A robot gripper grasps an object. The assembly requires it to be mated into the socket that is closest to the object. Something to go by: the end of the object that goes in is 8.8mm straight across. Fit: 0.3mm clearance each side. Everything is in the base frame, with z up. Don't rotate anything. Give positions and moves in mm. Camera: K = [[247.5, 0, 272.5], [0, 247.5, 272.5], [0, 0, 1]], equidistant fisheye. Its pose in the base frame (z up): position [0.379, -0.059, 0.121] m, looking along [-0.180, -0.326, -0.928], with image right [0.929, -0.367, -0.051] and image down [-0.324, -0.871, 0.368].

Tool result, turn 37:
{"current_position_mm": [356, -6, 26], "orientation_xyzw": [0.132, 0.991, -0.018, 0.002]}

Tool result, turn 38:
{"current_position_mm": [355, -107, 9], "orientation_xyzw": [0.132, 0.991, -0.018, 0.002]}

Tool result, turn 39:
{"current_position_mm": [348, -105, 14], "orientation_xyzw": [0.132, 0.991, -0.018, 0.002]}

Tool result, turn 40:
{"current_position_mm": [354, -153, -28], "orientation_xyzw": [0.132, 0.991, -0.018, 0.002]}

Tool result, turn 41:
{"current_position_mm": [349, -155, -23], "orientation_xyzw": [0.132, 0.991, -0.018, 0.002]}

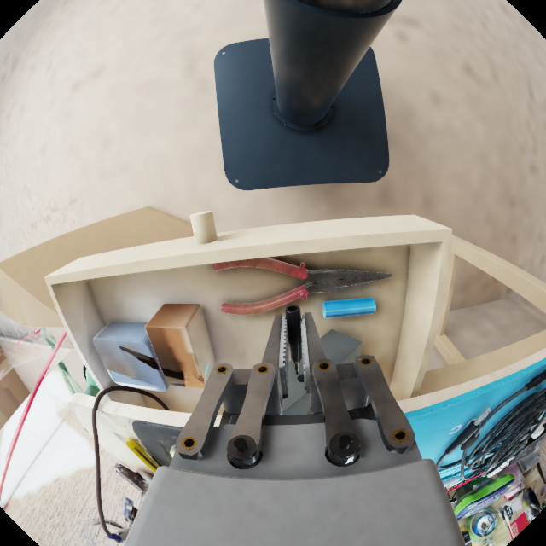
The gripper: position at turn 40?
[354, -153, -28]
